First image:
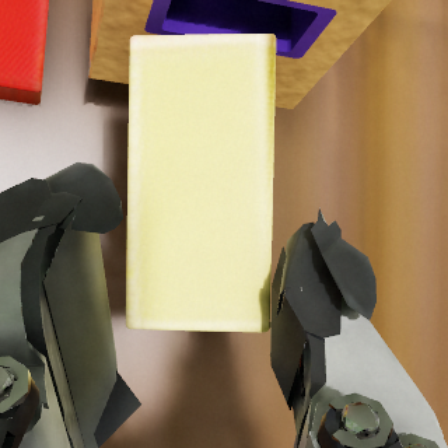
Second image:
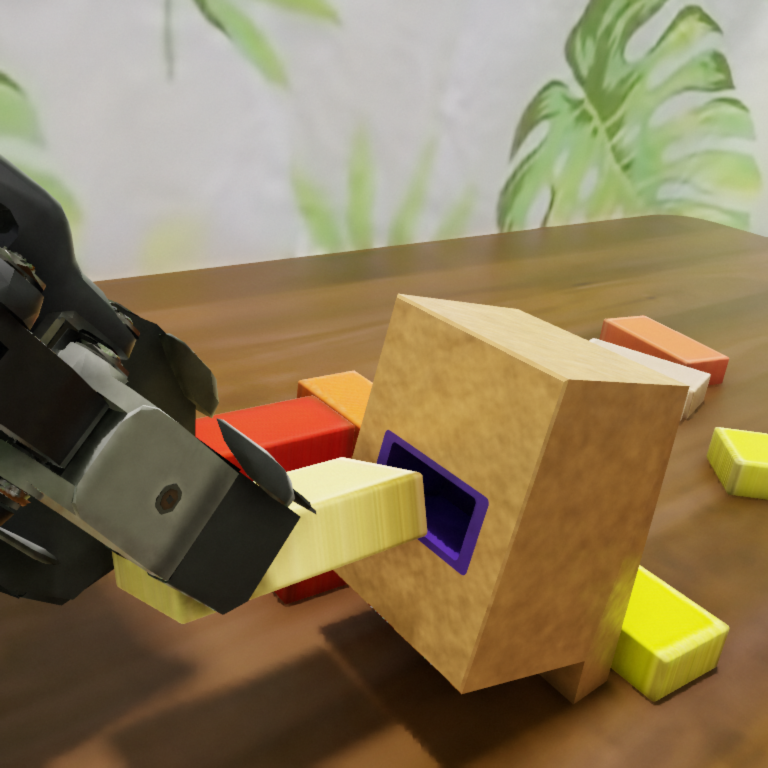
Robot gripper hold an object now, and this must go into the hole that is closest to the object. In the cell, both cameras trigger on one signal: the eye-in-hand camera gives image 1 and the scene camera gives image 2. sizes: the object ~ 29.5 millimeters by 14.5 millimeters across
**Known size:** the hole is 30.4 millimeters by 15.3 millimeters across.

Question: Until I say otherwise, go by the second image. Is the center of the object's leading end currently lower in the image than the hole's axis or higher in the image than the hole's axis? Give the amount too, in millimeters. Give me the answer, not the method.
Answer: 2 mm higher
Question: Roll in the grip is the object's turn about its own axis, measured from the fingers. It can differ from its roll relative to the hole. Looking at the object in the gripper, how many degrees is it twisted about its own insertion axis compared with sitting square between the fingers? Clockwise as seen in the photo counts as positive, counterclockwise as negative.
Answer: -3°
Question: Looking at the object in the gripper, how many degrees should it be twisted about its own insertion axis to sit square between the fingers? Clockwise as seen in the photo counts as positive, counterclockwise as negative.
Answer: 3°
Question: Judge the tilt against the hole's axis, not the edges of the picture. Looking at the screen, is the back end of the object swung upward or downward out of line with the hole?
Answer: downward
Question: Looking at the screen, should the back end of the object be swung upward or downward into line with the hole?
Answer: upward
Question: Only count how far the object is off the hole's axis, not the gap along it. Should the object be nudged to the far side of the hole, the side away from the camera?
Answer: No
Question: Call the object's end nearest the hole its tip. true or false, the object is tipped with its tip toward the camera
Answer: true
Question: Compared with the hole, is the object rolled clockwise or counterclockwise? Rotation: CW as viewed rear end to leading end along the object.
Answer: counterclockwise
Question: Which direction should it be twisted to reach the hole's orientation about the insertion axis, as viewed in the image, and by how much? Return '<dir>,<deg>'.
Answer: clockwise,19
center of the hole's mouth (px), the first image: x=238, y=21
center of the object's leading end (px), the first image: x=204, y=46
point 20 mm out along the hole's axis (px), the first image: x=236, y=109
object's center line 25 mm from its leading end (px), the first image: x=201, y=165
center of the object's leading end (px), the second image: x=384, y=493
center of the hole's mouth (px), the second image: x=423, y=498
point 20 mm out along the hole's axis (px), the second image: x=354, y=503
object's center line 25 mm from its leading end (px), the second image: x=294, y=522
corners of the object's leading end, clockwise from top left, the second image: x=342, y=455, x=424, y=471, x=429, y=536, x=348, y=513
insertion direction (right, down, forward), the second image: [0.77, 0.03, 0.64]
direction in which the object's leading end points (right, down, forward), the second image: [0.77, -0.16, 0.62]
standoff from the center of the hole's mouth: 6 mm
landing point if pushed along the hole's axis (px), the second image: x=403, y=492
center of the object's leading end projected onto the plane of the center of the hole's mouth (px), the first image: x=204, y=21
